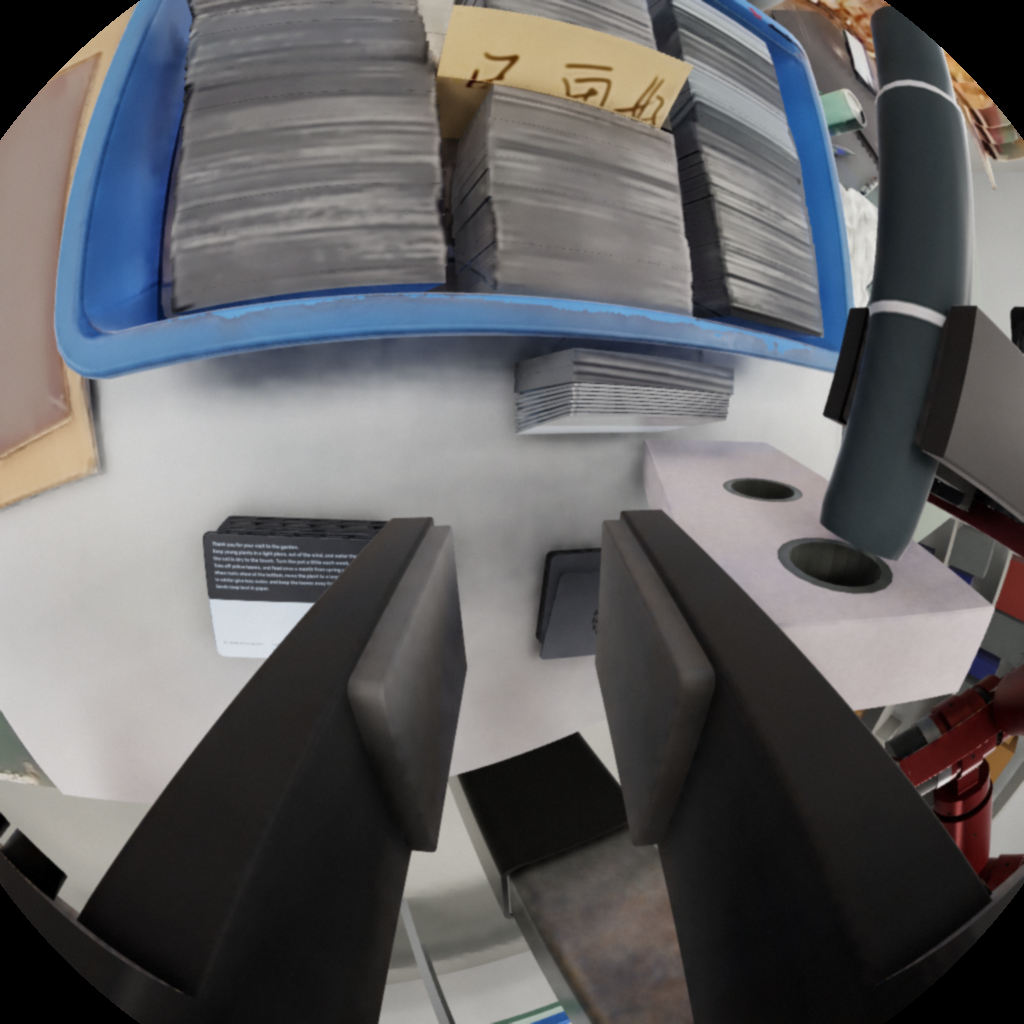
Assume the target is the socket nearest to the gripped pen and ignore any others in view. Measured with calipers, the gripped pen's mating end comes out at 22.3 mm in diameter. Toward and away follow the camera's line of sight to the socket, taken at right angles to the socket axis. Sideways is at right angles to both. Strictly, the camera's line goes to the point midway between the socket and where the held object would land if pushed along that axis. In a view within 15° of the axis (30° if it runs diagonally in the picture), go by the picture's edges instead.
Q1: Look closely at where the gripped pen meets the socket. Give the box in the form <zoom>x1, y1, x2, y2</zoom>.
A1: <zoom>424, 70, 1024, 670</zoom>
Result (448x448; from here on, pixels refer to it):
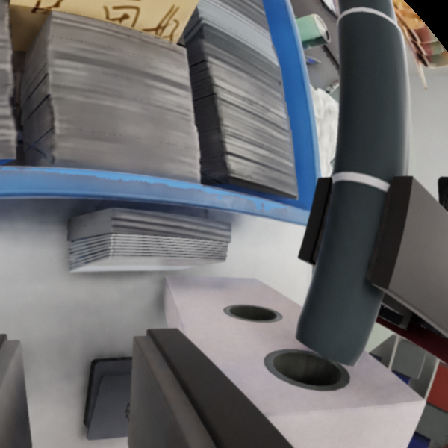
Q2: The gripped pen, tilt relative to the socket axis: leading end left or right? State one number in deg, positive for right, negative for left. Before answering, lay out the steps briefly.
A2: Leading end at (325, 350)
50 mm back along its center line: (369, 183)
If it were straight, that would be at (339, 169)
The difference has a component of 32.2 px right
At about 3.3 px/mm, that's 32.2 / 3.3 = 9.8 mm
Its tail end leans asin(9.8 / 50) = 11° that way, so its leading end points left
=> -11
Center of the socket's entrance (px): (307, 367)
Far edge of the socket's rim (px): (310, 354)
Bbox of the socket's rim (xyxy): [272, 352, 341, 385]
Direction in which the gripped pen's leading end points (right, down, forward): [-0.19, 0.92, 0.35]
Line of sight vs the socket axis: 68 degrees
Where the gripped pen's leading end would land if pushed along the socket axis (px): (320, 374)
